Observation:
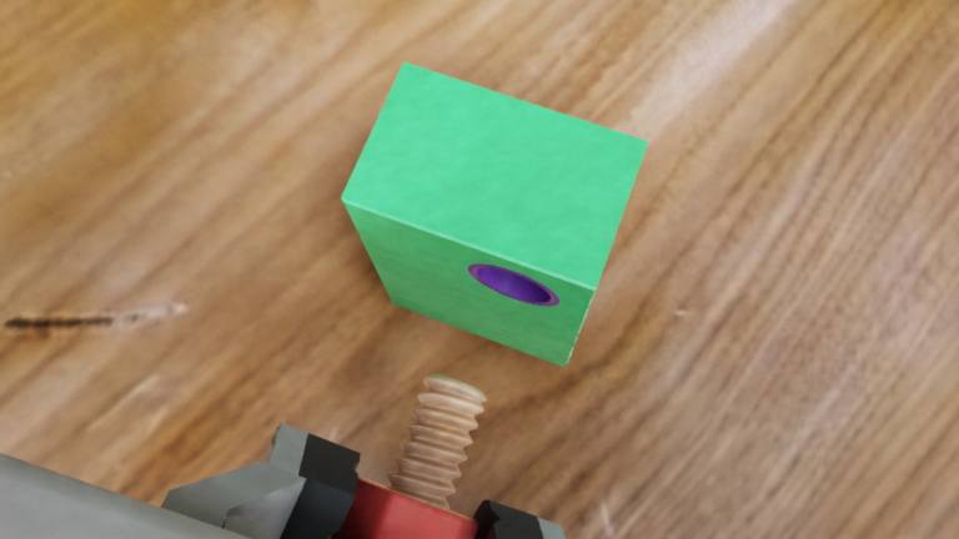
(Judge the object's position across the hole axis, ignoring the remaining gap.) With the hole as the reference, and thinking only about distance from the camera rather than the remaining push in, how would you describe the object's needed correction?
Closer to the camera

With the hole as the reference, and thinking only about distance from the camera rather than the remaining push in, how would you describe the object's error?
Further from the camera than the target

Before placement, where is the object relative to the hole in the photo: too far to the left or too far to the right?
It's too far to the left.

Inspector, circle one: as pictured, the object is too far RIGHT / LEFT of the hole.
Left
